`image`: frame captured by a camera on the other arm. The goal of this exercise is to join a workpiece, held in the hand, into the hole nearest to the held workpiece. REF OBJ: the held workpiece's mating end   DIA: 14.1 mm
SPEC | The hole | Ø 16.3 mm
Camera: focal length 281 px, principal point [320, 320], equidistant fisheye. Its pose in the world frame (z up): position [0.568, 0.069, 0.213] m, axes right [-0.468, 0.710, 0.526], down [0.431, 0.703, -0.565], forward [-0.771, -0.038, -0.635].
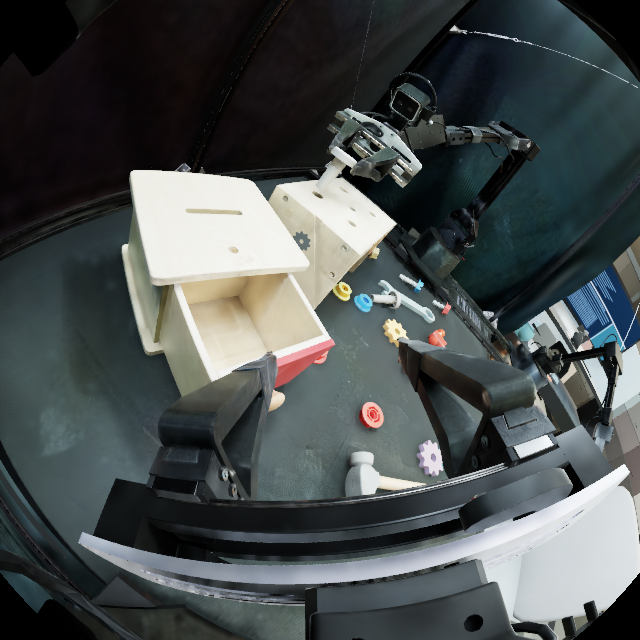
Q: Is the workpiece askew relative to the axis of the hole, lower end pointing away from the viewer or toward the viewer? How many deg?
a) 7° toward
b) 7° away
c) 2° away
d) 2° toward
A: a
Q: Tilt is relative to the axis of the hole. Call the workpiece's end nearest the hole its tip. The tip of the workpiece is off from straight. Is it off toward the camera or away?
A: toward
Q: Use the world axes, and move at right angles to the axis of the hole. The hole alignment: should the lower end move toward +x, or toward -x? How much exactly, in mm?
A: Can't tell exactly from this view: probably between 13.0 mm -x and 1.0 mm -x. I'd look again from closer, or from another side.
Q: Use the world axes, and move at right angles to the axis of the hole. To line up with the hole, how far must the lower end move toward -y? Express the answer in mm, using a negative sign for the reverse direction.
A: -1.6
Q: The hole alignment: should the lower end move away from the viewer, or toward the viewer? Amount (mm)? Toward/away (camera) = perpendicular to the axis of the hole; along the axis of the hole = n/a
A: Hard to tell from this view: somewhere between 9.0 mm toward and 8.0 mm away. I'd look again from closer, or from another side.
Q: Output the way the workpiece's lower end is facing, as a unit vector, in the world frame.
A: [0.13, 0.00, -0.99]
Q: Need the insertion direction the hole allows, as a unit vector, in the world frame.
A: [0.00, 0.00, -1.00]
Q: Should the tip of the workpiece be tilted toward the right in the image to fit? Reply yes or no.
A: yes
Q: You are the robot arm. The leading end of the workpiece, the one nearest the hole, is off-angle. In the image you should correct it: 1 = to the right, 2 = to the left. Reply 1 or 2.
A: 1
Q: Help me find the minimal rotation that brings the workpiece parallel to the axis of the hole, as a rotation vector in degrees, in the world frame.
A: [0, 7, 0]
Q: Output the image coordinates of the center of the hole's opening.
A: [317, 194]
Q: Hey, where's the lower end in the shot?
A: [319, 188]
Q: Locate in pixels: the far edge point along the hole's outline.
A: [318, 193]
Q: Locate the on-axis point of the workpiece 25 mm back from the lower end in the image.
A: [331, 172]
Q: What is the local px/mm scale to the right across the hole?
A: 0.8
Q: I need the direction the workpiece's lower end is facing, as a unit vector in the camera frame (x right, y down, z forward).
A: [-0.58, 0.62, 0.53]
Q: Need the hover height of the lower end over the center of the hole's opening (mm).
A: 10.3
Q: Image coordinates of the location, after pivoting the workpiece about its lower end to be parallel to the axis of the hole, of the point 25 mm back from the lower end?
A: [330, 172]
